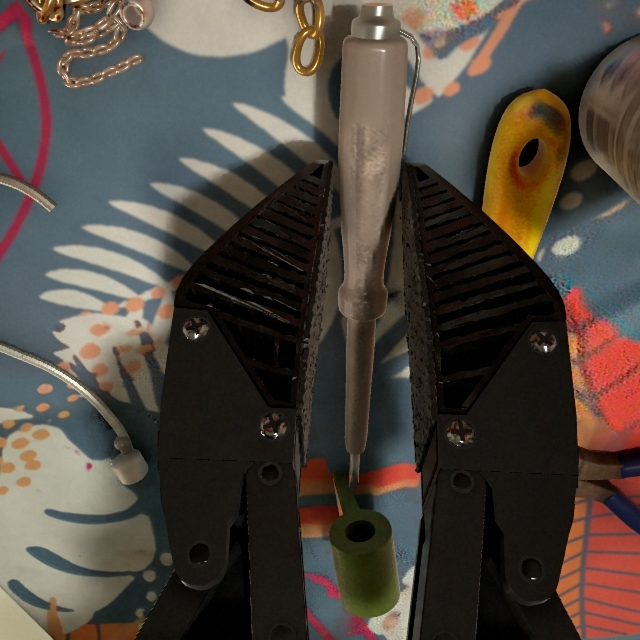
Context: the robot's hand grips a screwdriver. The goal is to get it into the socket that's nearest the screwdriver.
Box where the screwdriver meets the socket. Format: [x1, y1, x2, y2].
[220, 410, 410, 600]
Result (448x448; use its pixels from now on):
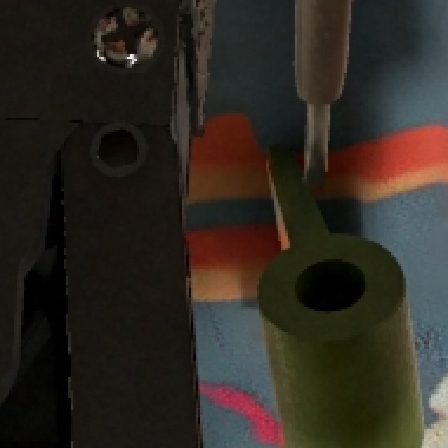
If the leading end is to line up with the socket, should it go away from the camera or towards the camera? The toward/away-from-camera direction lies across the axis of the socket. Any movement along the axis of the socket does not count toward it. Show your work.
Leading end at x=314, y=184, socket at x=330, y=285
Gap along the axis ≈ 15.5 mm
Pushed straight in, it lands at x=329, y=275
Its miss has a component of 9.5 px away from the camera
Scale that way ≈ 5.49 px/mm
Offset = 9.5 / 5.49 = 1.7 mm
=> towards
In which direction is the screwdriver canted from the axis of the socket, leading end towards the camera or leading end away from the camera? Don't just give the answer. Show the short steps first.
If it were straight, the screwdriver would be seen about 50° from end-on
It's seen about 48° from end-on
Its back end leans 50 - 48 = 2° towards the camera, so its leading end points away from the camera
=> away
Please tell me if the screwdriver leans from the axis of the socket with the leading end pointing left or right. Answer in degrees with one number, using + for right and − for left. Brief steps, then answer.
Leading end at x=314, y=184
20 mm back along its center line: x=320, y=58
If it were straight, that would be at x=294, y=56
The difference has a component of 25.9 px right
At about 8.27 px/mm, that's 25.9 / 8.27 = 3.1 mm
Its back end leans asin(3.1 / 20) = 9° that way, so its leading end points left
=> -9
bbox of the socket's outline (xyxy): [294, 259, 366, 312]
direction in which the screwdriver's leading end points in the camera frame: [-0.01, 0.87, 0.49]
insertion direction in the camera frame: [0.15, 0.88, 0.45]
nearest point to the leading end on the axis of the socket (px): x=315, y=193
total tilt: 9°
